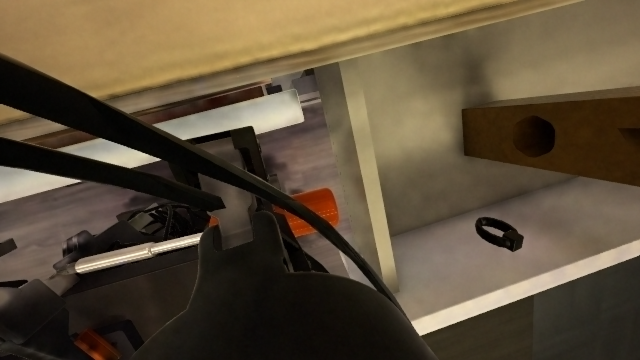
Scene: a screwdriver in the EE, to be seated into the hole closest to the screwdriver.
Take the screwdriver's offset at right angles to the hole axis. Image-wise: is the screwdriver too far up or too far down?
Too far down
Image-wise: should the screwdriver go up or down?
Up
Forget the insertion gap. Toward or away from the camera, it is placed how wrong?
Too far away from the camera
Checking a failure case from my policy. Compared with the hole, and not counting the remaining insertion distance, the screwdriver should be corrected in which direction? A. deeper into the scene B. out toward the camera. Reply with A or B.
B
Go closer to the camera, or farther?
Closer.
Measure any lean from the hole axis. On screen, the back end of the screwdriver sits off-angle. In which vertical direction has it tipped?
Up
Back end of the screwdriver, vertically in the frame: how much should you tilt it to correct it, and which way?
2.2°, down
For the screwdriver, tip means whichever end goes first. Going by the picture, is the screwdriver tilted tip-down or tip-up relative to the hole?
tip-down
